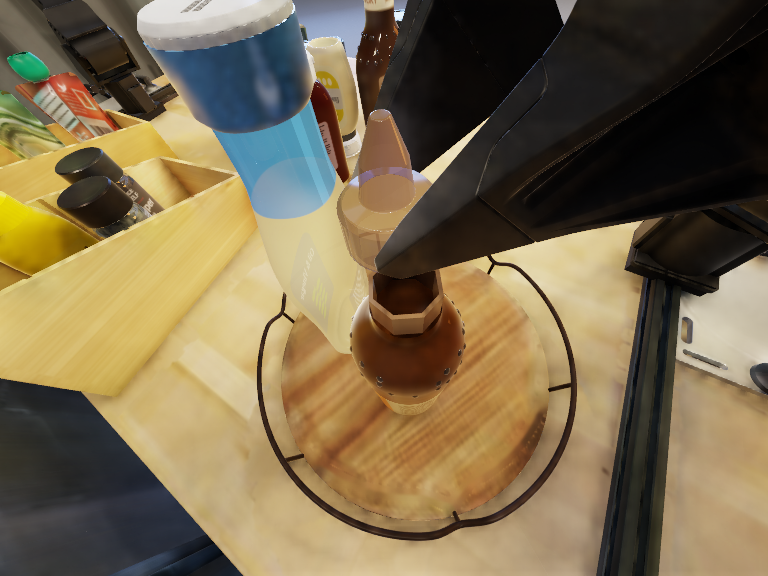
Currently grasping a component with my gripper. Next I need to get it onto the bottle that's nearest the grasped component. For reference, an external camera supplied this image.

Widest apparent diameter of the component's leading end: 90 px
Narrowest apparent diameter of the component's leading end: 68 px
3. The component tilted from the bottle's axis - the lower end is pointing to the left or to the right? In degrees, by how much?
0°
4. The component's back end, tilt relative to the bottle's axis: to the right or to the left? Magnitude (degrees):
0°
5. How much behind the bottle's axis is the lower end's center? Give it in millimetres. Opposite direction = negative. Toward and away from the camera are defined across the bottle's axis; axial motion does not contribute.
16.9
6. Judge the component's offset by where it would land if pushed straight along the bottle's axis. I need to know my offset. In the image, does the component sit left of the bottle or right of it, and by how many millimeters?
Left of it, 3.6 mm
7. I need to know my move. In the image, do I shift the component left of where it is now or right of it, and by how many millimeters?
Right of it, 3.6 mm
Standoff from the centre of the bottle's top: 3.9 mm
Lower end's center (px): (390, 237)
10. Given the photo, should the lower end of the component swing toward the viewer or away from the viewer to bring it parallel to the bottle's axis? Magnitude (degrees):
0°
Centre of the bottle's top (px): (404, 284)
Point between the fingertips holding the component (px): (376, 236)
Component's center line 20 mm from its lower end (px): (386, 187)
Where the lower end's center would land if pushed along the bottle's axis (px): (391, 244)
